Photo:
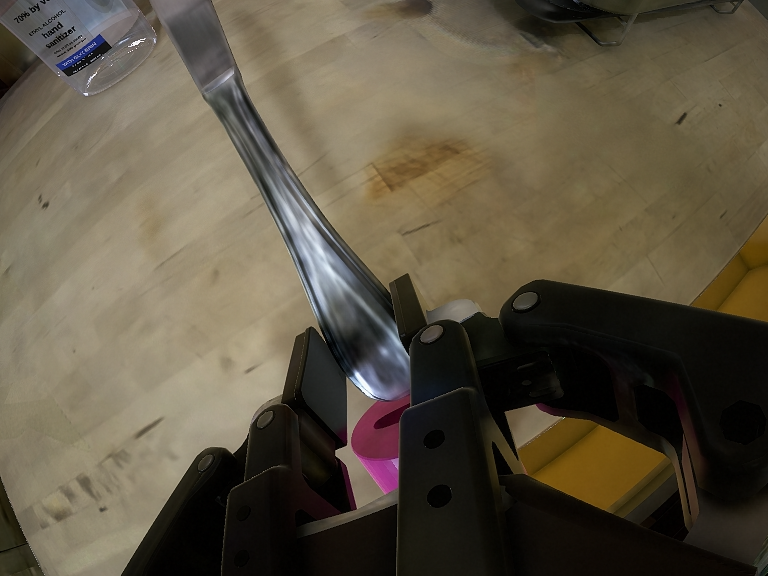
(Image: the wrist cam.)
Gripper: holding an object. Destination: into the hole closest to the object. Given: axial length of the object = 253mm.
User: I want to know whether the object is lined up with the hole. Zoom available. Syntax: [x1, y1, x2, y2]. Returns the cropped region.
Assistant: [200, 160, 580, 540]
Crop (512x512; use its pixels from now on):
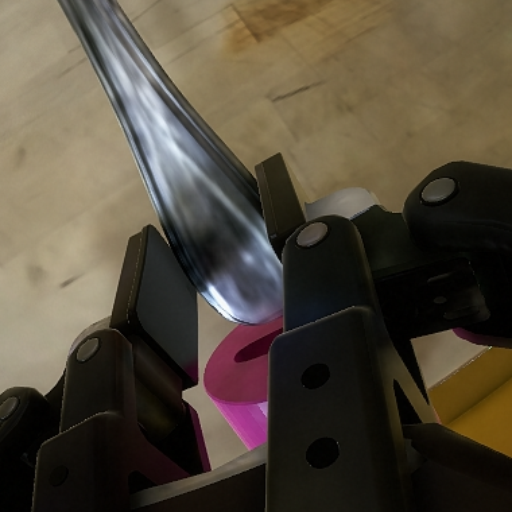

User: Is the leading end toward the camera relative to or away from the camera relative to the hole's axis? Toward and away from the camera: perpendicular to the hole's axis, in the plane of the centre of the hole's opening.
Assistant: toward
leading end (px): (279, 318)
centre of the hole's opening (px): (286, 335)
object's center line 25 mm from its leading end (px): (227, 236)
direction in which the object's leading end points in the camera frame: [0.50, 0.85, 0.15]
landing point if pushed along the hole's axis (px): (294, 342)
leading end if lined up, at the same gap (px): (272, 311)
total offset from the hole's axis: 6.1 mm
